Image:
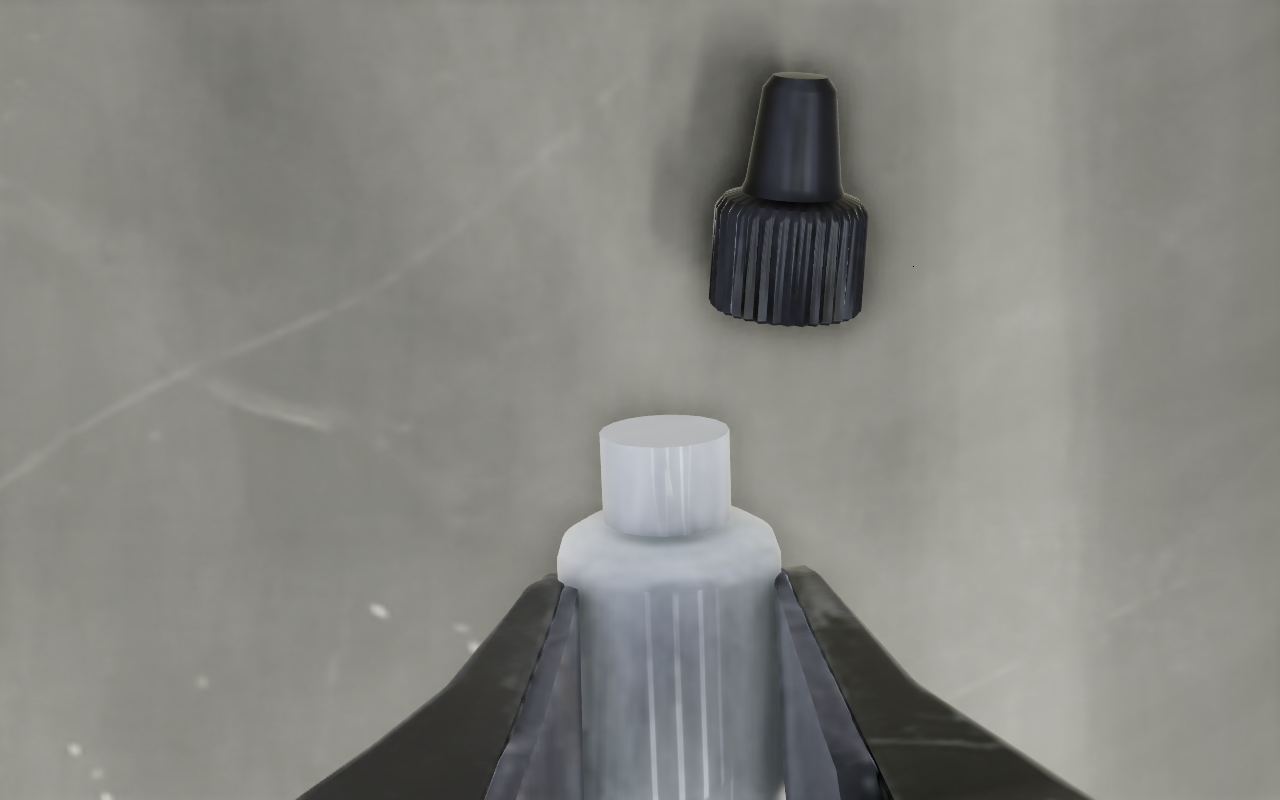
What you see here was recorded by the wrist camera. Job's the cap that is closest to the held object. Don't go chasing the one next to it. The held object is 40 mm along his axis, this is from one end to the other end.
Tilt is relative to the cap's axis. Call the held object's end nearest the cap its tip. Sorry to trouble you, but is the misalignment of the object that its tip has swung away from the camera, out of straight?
Yes

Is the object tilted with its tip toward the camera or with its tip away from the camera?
It's tilted 5° with its tip away from the camera.

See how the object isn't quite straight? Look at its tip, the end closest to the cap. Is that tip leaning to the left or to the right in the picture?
Left

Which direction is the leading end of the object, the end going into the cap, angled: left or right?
left

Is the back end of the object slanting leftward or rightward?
It slants rightward.

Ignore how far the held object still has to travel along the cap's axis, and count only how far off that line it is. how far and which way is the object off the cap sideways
11 mm left

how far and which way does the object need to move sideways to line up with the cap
11 mm right

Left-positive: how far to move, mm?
-11 mm

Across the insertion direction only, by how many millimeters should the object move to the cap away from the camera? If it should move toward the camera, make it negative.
+23 mm
